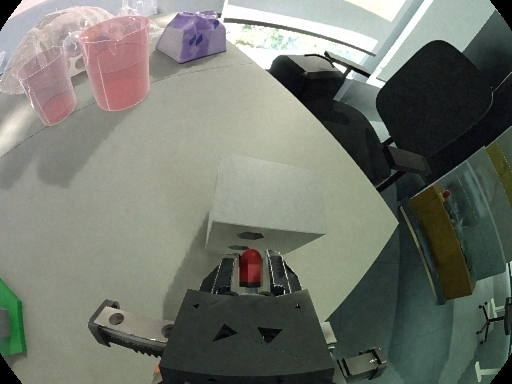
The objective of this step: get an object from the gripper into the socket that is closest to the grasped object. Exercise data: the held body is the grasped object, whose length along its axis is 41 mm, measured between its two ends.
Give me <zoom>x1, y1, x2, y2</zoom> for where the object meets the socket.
<zoom>190, 220, 290, 320</zoom>
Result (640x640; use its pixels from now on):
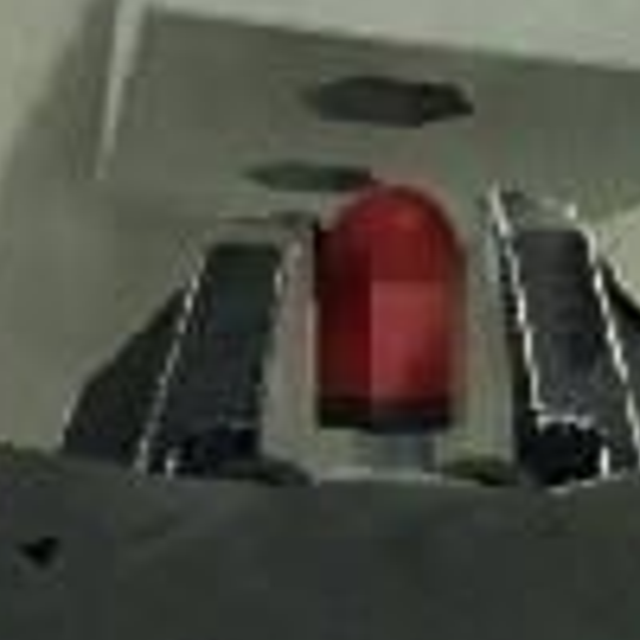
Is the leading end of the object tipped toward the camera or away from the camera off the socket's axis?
Toward
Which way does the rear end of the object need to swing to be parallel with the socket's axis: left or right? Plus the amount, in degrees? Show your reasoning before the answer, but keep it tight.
Leading end at x=391, y=184
20 mm back along its center line: x=392, y=377
If it were straight, that would be at x=383, y=377
The difference has a component of 9.2 px right
At about 10.05 px/mm, that's 9.2 / 10.05 = 0.9 mm
Its rear end leans asin(0.9 / 20) = 3° that way, so its leading end points left
Answer: 3 deg left
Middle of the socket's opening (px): x=386, y=103
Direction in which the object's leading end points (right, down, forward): [-0.01, -0.94, 0.34]
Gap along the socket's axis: 7.5 mm
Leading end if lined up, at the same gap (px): x=382, y=175
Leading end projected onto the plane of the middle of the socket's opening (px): x=394, y=114
